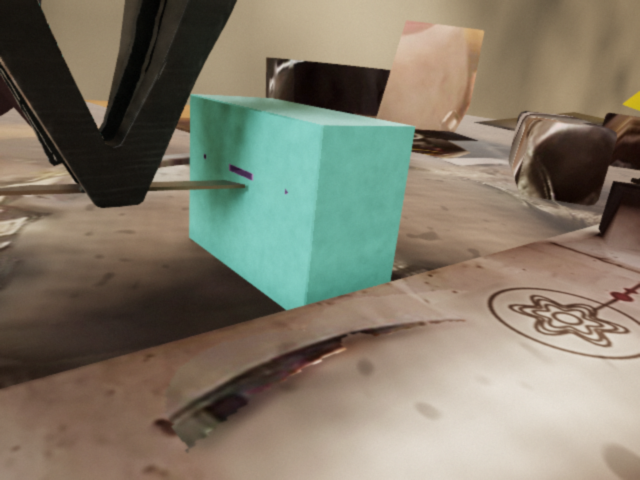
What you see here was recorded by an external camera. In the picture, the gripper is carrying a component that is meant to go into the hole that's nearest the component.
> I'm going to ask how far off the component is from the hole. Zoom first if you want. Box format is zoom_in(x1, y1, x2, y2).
zoom_in(150, 90, 290, 230)
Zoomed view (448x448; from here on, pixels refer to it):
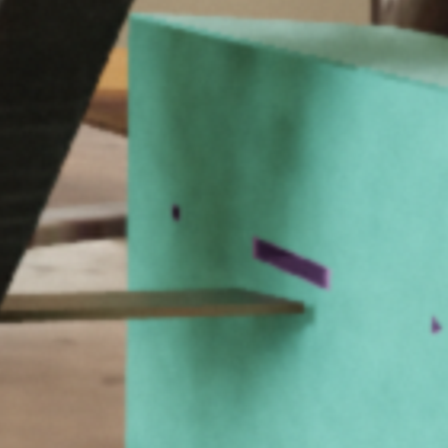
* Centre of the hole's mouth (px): (290, 262)
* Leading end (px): (271, 300)
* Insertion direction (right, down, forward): [0.78, -0.14, 0.61]
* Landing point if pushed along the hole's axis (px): (286, 299)
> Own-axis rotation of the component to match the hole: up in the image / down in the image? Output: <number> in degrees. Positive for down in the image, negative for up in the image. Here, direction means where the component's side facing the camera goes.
7
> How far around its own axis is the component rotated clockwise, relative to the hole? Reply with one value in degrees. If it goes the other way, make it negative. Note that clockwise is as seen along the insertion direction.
-7
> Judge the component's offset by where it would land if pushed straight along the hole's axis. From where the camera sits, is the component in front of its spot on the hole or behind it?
behind
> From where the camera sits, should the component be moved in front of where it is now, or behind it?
in front
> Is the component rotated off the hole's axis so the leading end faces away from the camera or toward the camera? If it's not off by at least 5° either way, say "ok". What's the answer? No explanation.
ok
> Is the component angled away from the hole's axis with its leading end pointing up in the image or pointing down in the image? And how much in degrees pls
Down, 2°
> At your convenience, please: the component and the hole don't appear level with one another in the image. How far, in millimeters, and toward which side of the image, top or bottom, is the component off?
Toward the bottom, 3.4 mm
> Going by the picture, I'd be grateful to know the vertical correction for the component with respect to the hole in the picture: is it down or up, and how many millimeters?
Up, 3.4 mm
